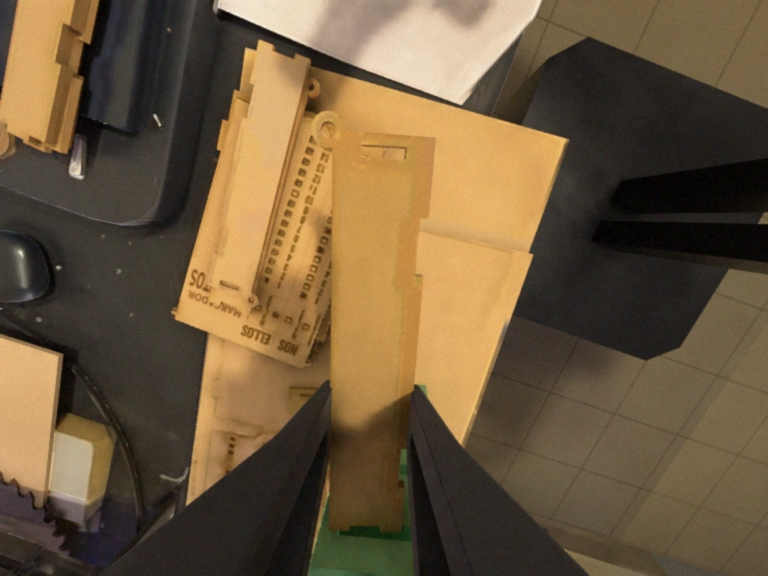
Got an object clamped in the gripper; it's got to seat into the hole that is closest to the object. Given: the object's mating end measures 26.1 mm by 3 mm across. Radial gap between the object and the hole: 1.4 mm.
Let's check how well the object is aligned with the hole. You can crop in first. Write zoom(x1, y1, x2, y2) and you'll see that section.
zoom(190, 246, 520, 576)
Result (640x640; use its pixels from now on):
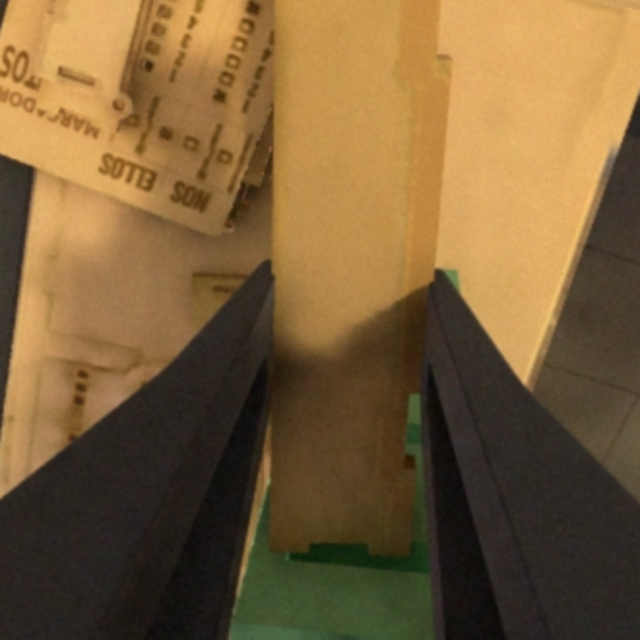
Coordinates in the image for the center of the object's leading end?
x=339, y=545
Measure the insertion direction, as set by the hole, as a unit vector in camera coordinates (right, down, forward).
[-0.06, 0.97, 0.23]
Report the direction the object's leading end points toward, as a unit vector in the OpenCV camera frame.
[-0.05, 0.97, 0.25]
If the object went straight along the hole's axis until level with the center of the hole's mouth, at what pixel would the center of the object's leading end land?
x=338, y=552
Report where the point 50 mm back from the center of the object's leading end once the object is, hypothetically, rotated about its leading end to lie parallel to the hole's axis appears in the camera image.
x=352, y=310
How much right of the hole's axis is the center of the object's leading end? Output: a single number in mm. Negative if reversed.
-4.6
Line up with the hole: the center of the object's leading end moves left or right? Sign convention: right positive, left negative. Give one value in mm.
+4.6
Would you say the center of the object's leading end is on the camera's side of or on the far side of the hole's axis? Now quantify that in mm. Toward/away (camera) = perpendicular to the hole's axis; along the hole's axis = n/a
camera's side, 0.4 mm
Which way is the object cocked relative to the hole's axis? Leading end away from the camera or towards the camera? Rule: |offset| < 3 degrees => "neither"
neither
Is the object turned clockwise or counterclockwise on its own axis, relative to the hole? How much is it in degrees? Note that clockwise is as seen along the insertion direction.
counterclockwise, 3.3 degrees
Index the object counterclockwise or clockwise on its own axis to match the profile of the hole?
clockwise
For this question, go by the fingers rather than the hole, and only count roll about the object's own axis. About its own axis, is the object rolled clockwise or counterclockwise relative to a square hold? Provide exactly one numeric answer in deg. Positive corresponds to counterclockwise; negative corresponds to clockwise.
+0.2
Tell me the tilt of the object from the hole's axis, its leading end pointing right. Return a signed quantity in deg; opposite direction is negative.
+0.3
